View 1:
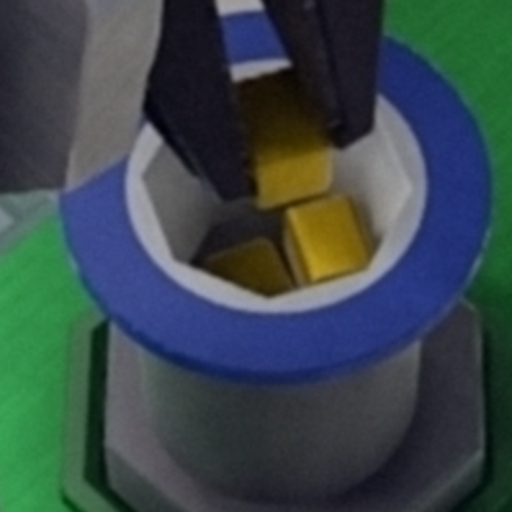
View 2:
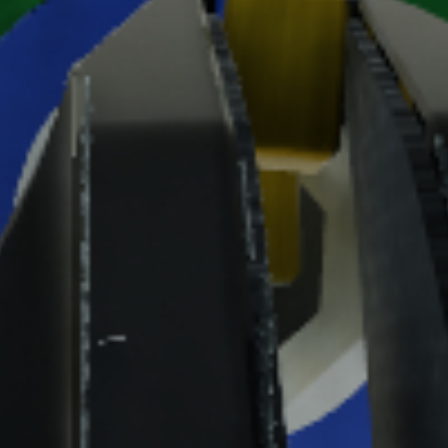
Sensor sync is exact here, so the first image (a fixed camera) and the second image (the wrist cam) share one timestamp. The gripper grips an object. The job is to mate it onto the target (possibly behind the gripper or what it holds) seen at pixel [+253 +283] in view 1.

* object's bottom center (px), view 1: (276, 159)
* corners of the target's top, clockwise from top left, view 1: (198, 256), (267, 229), (309, 310), (239, 337)
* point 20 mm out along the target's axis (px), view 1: (250, 183)
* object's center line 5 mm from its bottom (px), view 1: (276, 131)
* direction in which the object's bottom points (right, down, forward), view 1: [-0.05, 0.50, 0.86]
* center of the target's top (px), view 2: (254, 214)
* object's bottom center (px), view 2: (274, 88)
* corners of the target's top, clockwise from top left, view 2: (206, 148), (300, 149), (303, 282), (207, 282)
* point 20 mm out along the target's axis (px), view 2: (271, 191)
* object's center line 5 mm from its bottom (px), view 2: (280, 75)
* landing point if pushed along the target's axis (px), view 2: (246, 148)
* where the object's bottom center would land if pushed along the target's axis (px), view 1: (279, 322)
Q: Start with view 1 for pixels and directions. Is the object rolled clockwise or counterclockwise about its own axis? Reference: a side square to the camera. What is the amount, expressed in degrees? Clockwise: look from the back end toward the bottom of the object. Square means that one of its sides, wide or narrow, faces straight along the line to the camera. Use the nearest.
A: 18° counterclockwise
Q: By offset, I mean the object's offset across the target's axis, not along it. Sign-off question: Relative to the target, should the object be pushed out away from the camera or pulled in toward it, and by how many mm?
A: Out away from the camera, 5 mm
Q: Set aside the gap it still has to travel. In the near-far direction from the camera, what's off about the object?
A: It's too near the camera.
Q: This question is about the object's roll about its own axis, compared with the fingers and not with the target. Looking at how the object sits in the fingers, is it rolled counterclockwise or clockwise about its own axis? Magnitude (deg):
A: 7° clockwise
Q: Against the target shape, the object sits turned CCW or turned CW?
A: CW
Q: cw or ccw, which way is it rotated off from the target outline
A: cw
